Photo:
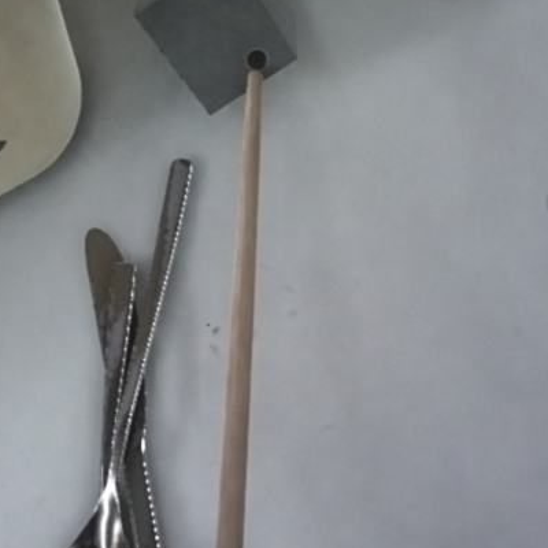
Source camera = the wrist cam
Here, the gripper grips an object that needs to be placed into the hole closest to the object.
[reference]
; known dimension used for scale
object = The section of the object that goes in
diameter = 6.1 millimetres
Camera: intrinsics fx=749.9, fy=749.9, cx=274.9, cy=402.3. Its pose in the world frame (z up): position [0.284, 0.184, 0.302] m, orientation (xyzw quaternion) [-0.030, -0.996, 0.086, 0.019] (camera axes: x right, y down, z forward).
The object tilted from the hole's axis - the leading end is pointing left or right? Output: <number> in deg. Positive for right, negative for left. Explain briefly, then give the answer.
Leading end at [255, 75]
50 mm back along its center line: [250, 173]
If it were straight, that would be at [252, 145]
The difference has a component of 1.9 px left
At about 2.96 px/mm, that's 1.9 / 2.96 = 0.6 mm
Its back end leans asin(0.6 / 50) = 1° that way, so its leading end points right
Answer: 1
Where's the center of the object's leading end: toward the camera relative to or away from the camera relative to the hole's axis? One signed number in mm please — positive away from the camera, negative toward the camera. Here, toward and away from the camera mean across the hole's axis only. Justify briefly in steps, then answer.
Leading end at [255, 75], hole at [257, 60]
Gap along the axis ≈ 3.7 mm
Pushed straight in, it lands at [255, 70]
Its miss has a component of 10.5 px away from the camera
Scale that way ≈ 2.64 px/mm
Offset = 10.5 / 2.64 = 4.0 mm
Answer: 4.0
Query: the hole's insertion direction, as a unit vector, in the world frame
[-0.07, -0.85, -0.52]
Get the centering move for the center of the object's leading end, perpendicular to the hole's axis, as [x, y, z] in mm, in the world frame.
[-0.6, -2.0, 3.4]
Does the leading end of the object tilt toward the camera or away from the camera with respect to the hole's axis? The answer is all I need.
Toward
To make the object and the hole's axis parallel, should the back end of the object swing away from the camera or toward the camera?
Toward
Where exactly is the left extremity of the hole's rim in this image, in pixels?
[246, 59]
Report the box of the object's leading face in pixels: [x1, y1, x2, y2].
[248, 68, 263, 81]
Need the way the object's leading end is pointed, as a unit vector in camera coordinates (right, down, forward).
[0.03, -0.88, 0.47]
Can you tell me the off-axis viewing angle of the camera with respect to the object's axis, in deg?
39 degrees
